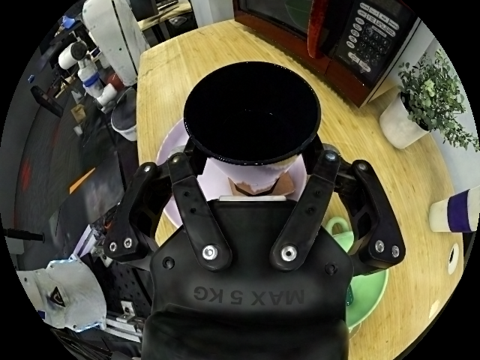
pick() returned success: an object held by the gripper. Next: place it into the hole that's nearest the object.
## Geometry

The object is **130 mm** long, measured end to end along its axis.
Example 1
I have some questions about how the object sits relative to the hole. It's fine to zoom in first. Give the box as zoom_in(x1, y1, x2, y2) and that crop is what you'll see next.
zoom_in(140, 70, 310, 240)
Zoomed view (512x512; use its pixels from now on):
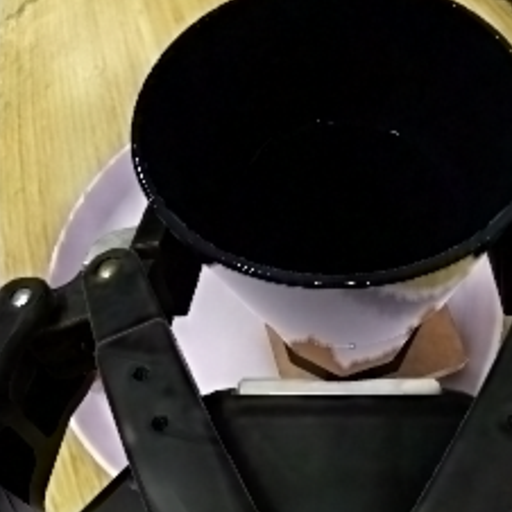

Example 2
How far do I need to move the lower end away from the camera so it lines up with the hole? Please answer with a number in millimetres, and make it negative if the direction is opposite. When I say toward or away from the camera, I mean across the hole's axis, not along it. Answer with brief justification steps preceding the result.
Lower end at (347, 312), hole at (348, 315)
Gap along the axis ≈ 26.4 mm
Pushed straight in, it lands at (347, 329)
Its miss has a component of 13.9 px nearer to the camera
Scale that way ≈ 2.06 px/mm
Offset = 13.9 / 2.06 = 6.7 mm
Answer: 6.7

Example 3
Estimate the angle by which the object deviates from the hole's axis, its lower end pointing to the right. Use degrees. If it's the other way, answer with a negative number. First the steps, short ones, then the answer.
Lower end at (347, 312)
50 mm back along its center line: (345, 263)
If it were straight, that would be at (345, 265)
The difference has a component of 0.5 px to the left
At about 3.14 px/mm, that's 0.5 / 3.14 = 0.2 mm
Its upper end leans asin(0.2 / 50) = 0° that way
Answer: 0

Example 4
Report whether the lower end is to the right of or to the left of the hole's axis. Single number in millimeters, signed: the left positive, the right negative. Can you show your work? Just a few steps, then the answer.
Lower end at (347, 312), hole at (348, 315)
Gap along the axis ≈ 26.4 mm
Pushed straight in, it lands at (347, 329)
Its miss has a component of 0.9 px to the left
Scale that way ≈ 2.15 px/mm
Offset = 0.9 / 2.15 = 0.4 mm
Answer: 0.4
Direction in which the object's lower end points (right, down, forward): [0.10, 0.27, 0.96]
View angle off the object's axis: 18°
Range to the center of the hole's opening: 23.5 cm
